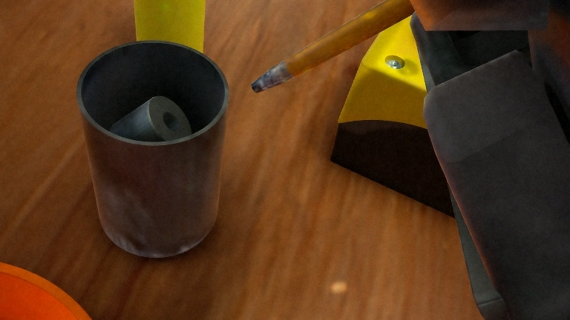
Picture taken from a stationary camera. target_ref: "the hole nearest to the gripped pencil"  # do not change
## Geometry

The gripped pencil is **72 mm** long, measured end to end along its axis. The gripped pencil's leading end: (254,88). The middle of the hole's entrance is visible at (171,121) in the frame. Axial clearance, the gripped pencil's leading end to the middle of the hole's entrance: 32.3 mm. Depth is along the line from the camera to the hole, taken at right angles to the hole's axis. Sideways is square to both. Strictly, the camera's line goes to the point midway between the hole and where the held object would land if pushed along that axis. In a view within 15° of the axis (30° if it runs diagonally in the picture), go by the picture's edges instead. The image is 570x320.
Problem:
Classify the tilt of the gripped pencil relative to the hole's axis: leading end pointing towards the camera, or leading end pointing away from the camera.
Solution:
away

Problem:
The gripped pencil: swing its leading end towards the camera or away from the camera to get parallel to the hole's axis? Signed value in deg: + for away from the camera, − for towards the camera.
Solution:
-3

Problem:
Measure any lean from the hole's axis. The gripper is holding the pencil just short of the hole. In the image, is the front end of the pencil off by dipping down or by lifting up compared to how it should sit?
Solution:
up

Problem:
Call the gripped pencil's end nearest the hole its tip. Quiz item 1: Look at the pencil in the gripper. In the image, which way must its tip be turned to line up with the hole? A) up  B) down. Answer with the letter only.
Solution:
B

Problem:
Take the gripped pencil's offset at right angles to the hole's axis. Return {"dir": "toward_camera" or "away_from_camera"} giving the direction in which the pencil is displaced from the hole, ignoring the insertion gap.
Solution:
{"dir": "toward_camera"}
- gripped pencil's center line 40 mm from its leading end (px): (378,18)
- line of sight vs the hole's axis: 57 degrees
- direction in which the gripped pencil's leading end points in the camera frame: [-0.80, 0.38, 0.47]
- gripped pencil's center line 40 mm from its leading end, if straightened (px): (377,11)
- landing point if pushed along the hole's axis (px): (174,138)
